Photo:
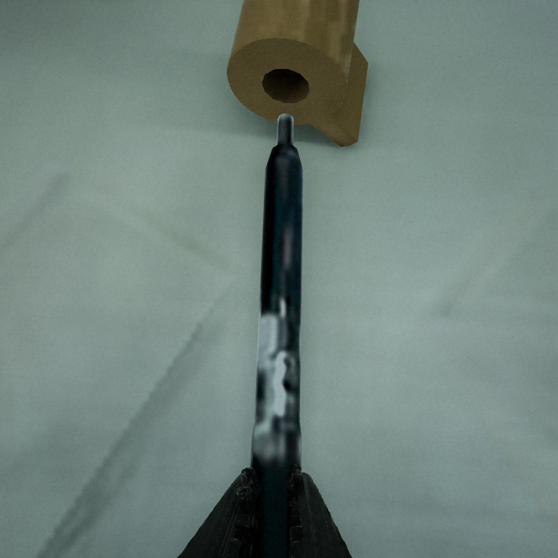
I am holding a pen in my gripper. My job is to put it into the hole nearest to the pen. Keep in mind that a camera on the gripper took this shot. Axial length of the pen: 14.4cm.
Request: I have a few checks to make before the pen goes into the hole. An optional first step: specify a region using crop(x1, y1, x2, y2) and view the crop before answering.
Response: crop(200, 10, 420, 230)
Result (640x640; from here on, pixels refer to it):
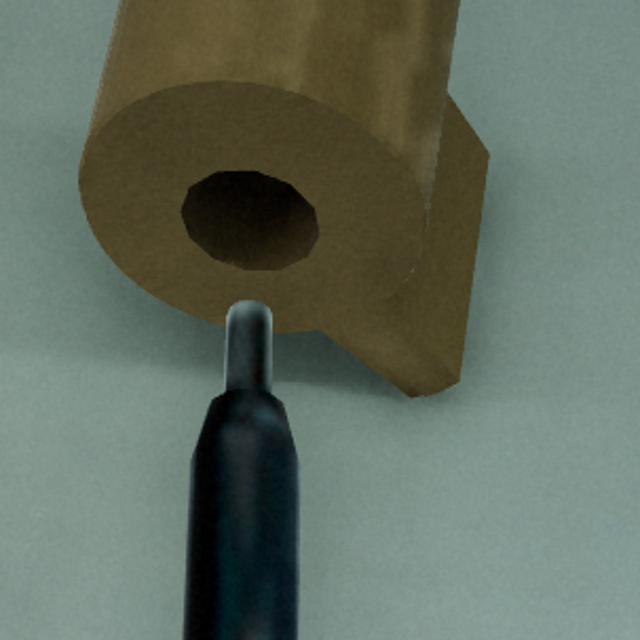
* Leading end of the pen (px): [249, 315]
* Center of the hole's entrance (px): [250, 223]
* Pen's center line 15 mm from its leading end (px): [246, 443]
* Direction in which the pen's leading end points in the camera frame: [0.03, -0.95, 0.33]
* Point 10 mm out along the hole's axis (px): [234, 305]
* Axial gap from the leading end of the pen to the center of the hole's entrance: 10.4 mm
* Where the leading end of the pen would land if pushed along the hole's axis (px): [265, 229]
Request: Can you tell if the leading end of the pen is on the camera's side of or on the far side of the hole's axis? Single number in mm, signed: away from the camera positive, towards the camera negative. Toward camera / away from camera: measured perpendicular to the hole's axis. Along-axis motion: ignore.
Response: 0.5
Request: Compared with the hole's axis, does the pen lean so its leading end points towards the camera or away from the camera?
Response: Away
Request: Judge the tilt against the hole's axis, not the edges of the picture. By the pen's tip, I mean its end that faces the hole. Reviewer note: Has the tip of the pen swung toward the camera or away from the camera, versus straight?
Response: The tip has swung 4° away from the camera.
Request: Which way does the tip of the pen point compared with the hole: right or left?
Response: Left
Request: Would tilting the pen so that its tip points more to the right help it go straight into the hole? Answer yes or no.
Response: yes
